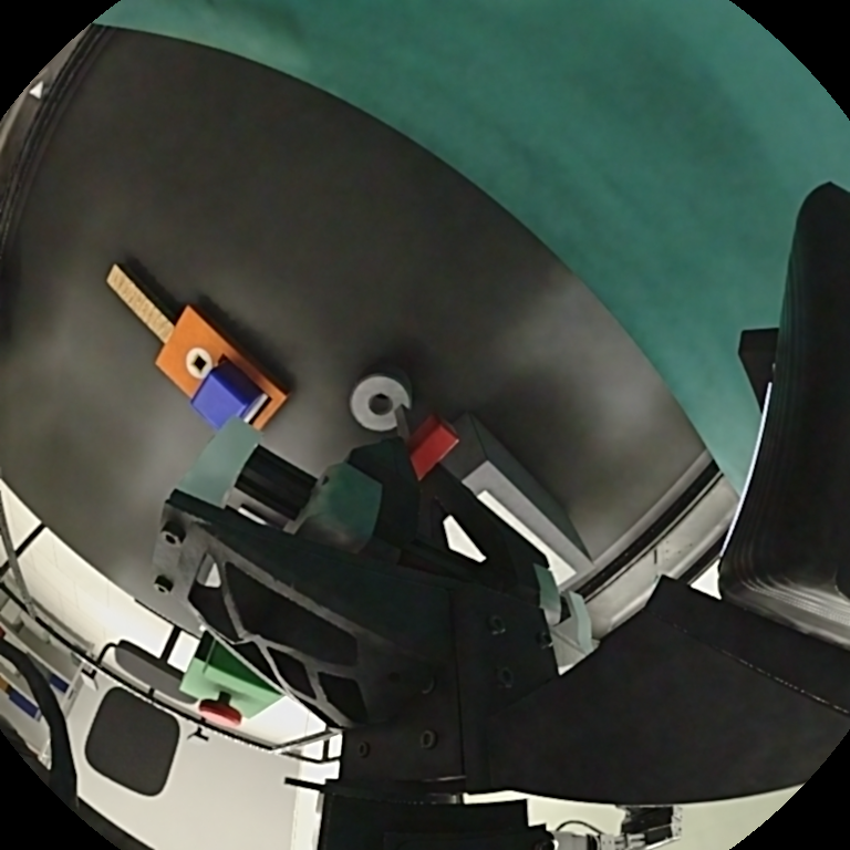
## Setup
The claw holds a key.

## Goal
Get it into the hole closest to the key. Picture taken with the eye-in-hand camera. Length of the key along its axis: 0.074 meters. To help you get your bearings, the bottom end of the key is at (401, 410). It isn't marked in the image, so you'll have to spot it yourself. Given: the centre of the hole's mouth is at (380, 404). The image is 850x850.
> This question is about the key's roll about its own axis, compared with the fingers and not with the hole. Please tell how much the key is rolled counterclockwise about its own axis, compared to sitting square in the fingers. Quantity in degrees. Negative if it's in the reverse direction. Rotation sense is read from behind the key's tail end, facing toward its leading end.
-6
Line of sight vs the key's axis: 21 deg
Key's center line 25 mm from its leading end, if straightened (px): (401, 427)

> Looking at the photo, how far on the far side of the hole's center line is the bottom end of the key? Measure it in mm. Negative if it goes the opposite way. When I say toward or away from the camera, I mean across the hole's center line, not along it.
-4

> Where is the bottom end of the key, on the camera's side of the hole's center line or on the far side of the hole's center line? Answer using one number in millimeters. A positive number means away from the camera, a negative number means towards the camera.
-4
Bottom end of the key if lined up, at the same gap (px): (378, 414)
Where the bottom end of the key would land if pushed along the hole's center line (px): (402, 400)

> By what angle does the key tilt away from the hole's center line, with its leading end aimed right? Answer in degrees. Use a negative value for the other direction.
-6

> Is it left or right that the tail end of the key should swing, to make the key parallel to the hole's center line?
Left

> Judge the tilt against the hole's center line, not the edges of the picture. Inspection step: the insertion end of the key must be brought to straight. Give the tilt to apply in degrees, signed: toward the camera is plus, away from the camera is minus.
3°

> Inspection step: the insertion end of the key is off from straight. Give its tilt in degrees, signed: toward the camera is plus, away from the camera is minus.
-3°
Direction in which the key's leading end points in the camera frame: [-0.15, -0.38, 0.91]
